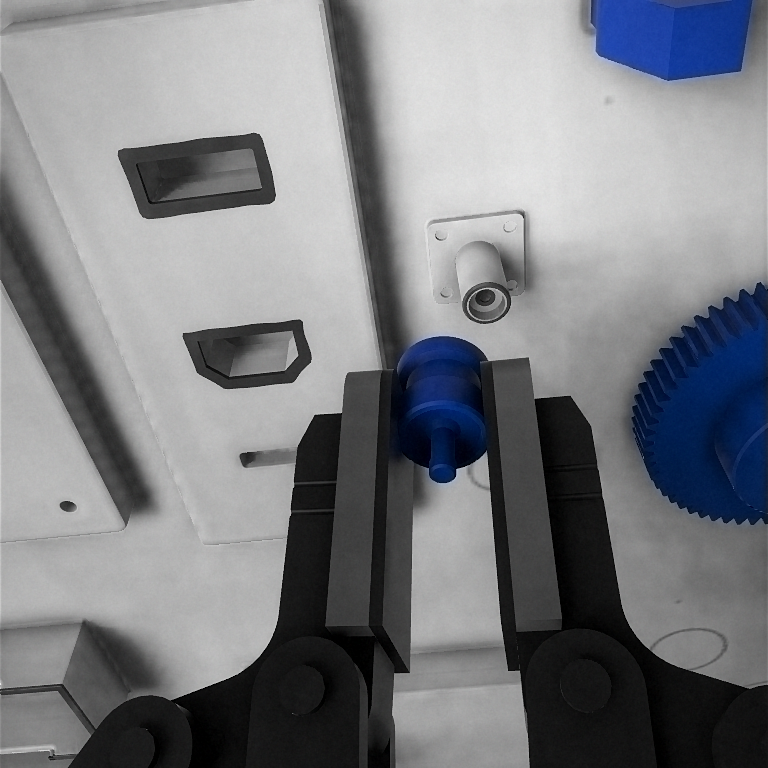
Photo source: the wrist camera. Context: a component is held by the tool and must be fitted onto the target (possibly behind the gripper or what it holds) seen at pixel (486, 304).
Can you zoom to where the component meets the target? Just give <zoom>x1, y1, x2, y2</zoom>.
<zoom>280, 170, 600, 490</zoom>
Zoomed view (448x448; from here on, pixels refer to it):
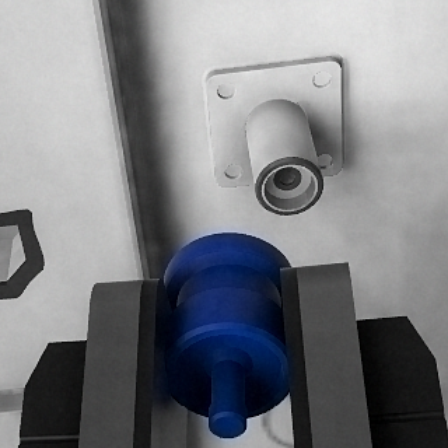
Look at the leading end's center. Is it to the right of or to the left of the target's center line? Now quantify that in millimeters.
8.7 mm left
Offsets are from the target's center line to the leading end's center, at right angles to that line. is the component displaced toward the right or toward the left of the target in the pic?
toward the left
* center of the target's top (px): (289, 188)
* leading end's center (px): (229, 283)
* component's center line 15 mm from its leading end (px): (228, 376)
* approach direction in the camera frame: [-0.01, -0.63, 0.78]
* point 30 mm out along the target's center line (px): (324, 352)
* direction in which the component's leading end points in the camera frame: [0.07, -0.63, 0.77]
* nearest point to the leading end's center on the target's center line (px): (307, 273)
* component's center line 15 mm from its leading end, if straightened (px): (240, 375)
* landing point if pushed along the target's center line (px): (219, 198)
